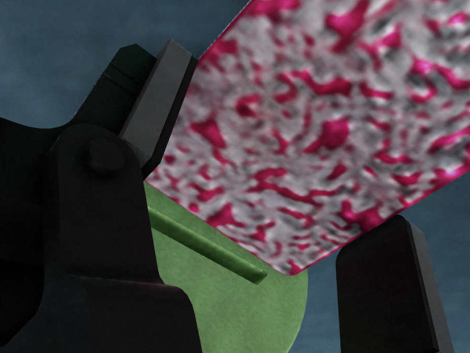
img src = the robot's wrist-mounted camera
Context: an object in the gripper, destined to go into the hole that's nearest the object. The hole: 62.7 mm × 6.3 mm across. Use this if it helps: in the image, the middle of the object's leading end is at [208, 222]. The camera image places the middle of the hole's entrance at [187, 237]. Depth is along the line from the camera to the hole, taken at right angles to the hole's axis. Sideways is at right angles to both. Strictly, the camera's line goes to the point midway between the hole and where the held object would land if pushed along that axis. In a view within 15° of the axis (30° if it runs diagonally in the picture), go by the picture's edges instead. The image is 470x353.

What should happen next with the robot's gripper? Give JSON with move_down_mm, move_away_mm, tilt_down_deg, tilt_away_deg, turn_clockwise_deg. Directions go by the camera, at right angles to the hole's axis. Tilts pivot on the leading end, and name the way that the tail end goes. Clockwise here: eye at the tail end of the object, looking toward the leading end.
{"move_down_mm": -0.3, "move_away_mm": 12.5, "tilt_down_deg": 0, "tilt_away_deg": -13, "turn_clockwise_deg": 0}
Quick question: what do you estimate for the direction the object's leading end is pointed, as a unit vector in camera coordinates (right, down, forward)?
[-0.61, 0.55, 0.57]
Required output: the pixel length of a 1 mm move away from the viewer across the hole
2.5
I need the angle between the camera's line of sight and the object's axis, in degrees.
51 deg
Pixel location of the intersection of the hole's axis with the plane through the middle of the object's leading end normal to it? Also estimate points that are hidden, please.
[235, 199]
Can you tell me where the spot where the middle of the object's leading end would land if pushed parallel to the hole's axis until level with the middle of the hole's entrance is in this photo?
[162, 259]
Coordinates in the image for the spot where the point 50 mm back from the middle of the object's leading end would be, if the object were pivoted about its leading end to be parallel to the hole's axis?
[336, 119]
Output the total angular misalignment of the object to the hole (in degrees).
13 deg
